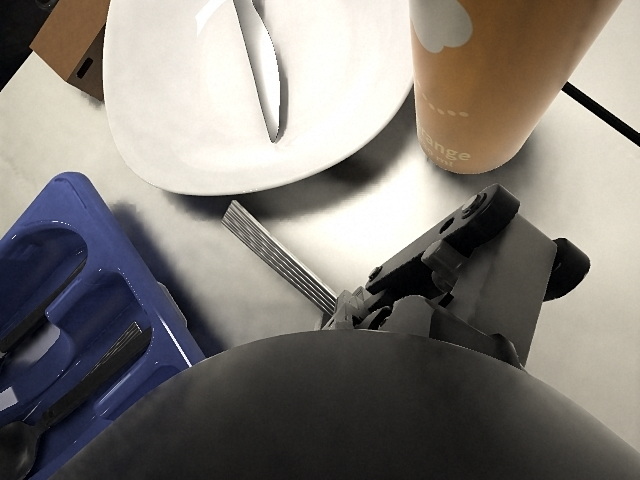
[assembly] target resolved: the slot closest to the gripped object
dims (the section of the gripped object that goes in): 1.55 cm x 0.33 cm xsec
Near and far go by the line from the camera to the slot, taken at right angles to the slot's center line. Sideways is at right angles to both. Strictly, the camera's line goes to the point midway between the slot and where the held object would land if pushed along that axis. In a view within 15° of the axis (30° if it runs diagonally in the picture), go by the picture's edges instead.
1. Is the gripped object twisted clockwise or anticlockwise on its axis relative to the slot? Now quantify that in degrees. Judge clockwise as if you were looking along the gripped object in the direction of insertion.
Anticlockwise, 11.5 degrees
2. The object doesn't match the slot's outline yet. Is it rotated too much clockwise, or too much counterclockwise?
It's rotated too much counterclockwise.
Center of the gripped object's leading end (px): (227, 210)
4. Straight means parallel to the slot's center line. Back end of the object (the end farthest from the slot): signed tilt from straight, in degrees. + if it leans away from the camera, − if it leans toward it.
-3.5°
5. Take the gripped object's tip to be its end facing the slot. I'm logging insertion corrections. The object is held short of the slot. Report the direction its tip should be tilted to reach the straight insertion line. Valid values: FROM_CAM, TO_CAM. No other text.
TO_CAM
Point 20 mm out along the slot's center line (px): (98, 80)
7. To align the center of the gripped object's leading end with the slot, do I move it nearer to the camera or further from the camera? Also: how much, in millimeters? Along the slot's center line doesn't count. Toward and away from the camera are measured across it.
Further, 7 mm
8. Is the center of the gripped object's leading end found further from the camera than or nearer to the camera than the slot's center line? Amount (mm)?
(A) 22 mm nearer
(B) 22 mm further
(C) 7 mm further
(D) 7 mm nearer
D
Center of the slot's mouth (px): (84, 68)
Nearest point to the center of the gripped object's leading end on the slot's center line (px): (237, 208)
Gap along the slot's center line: 178 mm
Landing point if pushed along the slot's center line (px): (72, 65)
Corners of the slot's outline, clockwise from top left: (87, 56), (94, 60), (81, 79), (75, 75)
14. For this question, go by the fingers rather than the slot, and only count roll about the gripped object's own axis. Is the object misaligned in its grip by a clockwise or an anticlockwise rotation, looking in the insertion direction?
Anticlockwise
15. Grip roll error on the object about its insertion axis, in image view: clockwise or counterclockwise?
counterclockwise
